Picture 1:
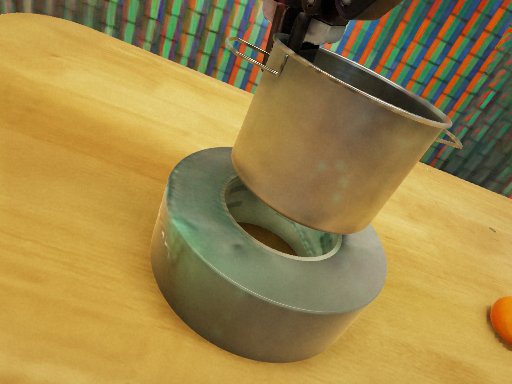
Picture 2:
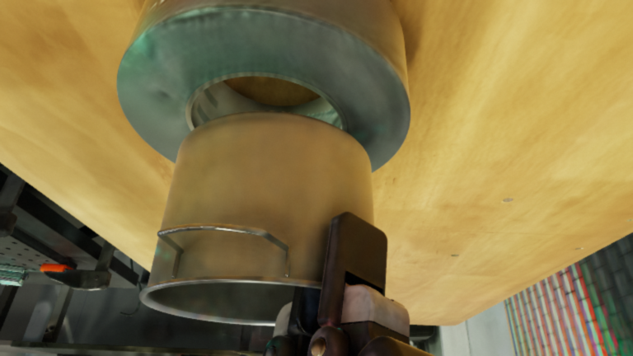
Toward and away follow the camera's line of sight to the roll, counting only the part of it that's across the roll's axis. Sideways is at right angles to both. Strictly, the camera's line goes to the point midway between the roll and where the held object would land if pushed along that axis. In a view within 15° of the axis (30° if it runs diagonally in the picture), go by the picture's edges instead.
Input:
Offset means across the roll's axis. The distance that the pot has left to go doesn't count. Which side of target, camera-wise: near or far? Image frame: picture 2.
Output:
Far.
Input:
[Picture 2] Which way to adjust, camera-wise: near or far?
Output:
Near.
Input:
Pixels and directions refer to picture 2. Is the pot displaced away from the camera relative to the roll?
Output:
Yes
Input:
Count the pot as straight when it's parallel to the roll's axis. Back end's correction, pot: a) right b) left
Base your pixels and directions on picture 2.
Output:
b
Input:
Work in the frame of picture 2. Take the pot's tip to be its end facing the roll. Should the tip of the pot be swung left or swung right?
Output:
It should be swung right.
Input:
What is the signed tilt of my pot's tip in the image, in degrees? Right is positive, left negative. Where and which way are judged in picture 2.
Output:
-2°
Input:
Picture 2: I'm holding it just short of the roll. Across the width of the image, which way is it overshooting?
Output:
To the right.
